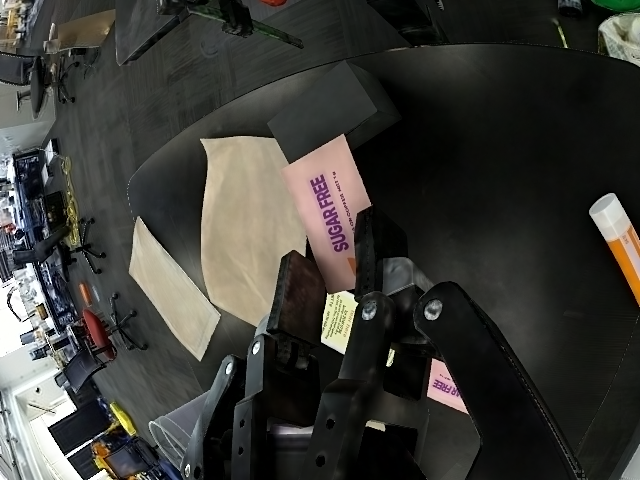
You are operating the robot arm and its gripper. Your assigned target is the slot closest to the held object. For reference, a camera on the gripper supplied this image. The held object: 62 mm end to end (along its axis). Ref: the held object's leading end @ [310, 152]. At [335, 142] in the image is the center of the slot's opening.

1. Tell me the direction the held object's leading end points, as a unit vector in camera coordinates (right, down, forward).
[-0.35, -0.94, 0.02]
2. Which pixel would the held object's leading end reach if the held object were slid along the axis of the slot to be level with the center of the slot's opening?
[305, 143]
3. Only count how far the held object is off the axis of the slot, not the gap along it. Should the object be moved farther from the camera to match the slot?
Yes
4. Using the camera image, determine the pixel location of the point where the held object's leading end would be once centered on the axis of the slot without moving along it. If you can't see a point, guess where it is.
[340, 150]
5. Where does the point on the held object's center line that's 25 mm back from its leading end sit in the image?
[331, 206]
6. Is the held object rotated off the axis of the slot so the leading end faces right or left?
Right
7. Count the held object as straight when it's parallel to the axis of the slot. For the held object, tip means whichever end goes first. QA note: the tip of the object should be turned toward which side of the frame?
Left
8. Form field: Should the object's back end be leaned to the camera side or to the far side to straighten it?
The back end should be leaned 2° to the far side.
